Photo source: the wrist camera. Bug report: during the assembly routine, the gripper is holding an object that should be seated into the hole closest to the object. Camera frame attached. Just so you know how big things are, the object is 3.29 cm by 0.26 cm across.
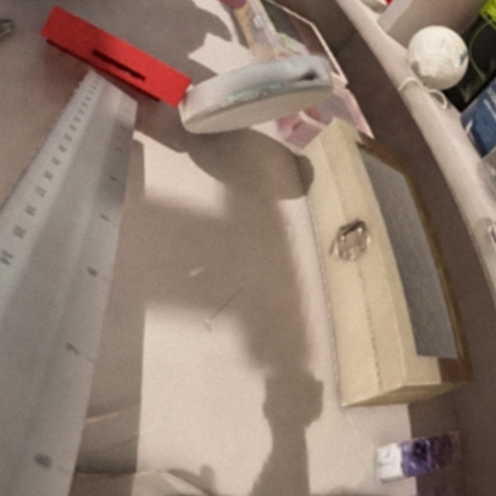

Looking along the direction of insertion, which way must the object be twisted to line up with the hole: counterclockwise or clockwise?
counterclockwise

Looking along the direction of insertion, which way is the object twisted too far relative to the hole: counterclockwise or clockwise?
clockwise

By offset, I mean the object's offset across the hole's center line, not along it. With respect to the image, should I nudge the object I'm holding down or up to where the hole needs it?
up

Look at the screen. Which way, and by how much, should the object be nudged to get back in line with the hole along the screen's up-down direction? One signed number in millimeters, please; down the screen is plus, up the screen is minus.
-11.8 mm

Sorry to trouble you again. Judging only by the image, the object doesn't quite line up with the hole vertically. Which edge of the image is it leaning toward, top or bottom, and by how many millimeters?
Bottom, 11.8 mm

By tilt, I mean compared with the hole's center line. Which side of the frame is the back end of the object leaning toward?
Left

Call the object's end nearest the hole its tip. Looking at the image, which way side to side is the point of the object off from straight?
Right

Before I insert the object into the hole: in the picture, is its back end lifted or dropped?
Dropped

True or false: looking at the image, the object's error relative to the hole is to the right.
False

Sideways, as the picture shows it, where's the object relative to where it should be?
Too far left
